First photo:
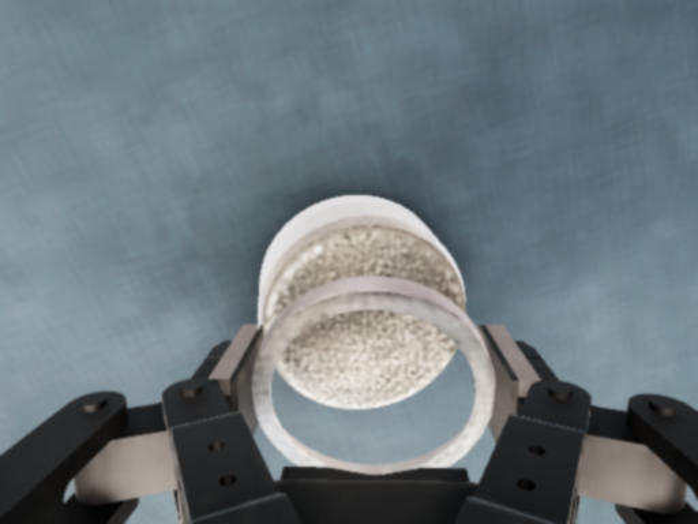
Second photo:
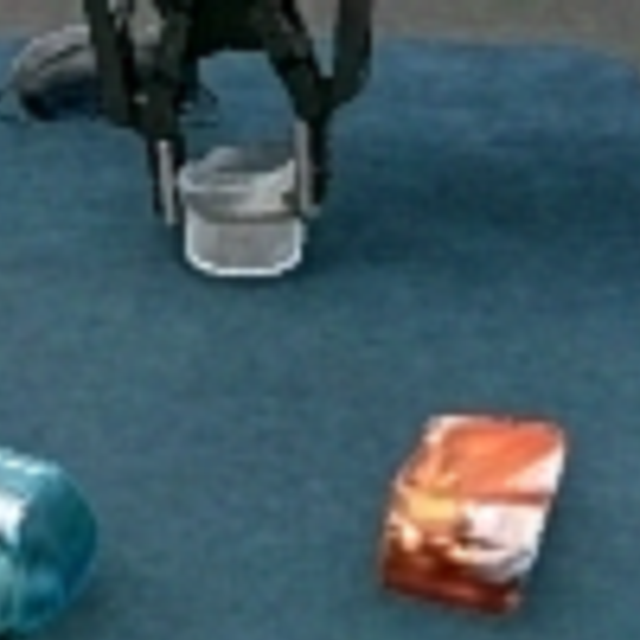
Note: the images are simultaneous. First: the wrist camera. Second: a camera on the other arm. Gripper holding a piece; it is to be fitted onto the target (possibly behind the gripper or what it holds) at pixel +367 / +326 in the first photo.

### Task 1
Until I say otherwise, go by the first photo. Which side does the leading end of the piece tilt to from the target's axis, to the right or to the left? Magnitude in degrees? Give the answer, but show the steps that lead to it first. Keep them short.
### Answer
Leading end at (372, 380)
10 mm back along its center line: (372, 404)
If it were straight, that would be at (378, 403)
The difference has a component of 6.6 px to the left
At about 3.99 px/mm, that's 6.6 / 3.99 = 1.7 mm
Its tail end leans asin(1.7 / 10) = 10° that way, so its leading end points to the right
Final answer: right, 10°

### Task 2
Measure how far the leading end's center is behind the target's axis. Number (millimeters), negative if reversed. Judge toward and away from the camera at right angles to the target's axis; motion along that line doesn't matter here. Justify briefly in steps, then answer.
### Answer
The first photo: leading end at (372, 380), target at (367, 326)
The second photo: leading end at (240, 184), target at (246, 190)
Let g be the gap along the axis, d the offset away from the first photo's camera, and s the offset to the right in the first photo
s ≈ -3.0 mm
In the first photo it looks 13.9 mm out along the axis: 0.51 g + 0.86 d + 0.02 s = 13.9
In the second photo it looks 2.7 mm out along the axis: 0.95 g - 0.3 d = 2.7
Solving: g = 6.7 mm, d = 12.3 mm
Final answer: 12.3

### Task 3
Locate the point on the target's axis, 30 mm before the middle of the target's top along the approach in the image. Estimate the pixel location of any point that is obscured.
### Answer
(389, 393)

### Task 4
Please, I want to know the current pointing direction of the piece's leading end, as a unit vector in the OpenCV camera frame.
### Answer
[0.03, -0.41, 0.91]

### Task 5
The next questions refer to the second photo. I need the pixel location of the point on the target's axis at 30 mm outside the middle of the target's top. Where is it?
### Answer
(249, 118)

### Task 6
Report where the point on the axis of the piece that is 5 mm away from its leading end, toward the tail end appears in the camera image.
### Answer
(239, 172)

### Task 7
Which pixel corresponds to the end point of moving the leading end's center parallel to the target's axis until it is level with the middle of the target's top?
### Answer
(240, 199)

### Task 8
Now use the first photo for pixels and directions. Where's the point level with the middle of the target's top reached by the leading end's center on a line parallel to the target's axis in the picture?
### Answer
(368, 366)

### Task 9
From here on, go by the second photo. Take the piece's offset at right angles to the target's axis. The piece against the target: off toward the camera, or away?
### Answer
toward the camera

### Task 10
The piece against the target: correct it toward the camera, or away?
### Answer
away
